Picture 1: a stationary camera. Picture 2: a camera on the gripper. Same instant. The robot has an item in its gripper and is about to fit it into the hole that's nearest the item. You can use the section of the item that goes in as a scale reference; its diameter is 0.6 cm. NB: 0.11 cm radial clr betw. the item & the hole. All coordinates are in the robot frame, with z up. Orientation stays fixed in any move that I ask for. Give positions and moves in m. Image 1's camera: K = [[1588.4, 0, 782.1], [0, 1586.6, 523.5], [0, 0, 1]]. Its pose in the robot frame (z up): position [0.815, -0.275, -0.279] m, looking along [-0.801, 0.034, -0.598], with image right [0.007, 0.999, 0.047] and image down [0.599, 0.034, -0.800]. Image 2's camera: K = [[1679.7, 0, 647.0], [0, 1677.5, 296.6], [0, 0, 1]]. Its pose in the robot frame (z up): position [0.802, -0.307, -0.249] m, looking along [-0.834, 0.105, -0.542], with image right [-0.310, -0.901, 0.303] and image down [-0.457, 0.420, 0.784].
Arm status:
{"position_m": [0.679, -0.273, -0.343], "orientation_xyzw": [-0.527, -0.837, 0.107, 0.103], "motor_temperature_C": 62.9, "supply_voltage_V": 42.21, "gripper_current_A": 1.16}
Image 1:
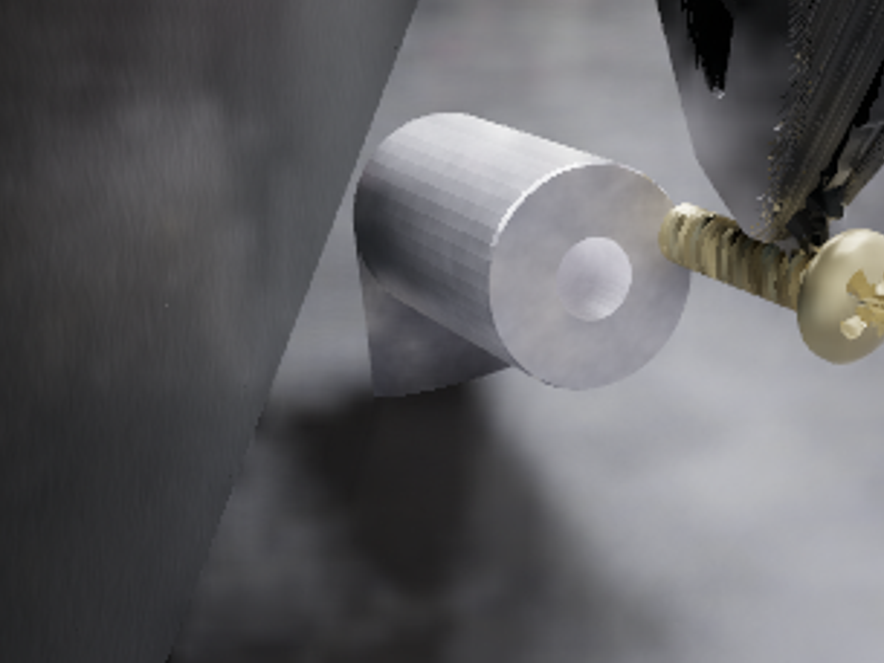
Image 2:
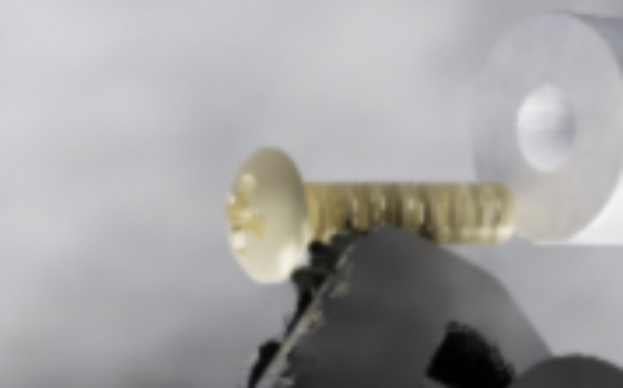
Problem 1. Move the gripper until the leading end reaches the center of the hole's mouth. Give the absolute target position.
[0.685, -0.281, -0.345]
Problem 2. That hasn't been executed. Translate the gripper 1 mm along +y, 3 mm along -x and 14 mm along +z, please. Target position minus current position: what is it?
[-0.003, 0.001, 0.014]
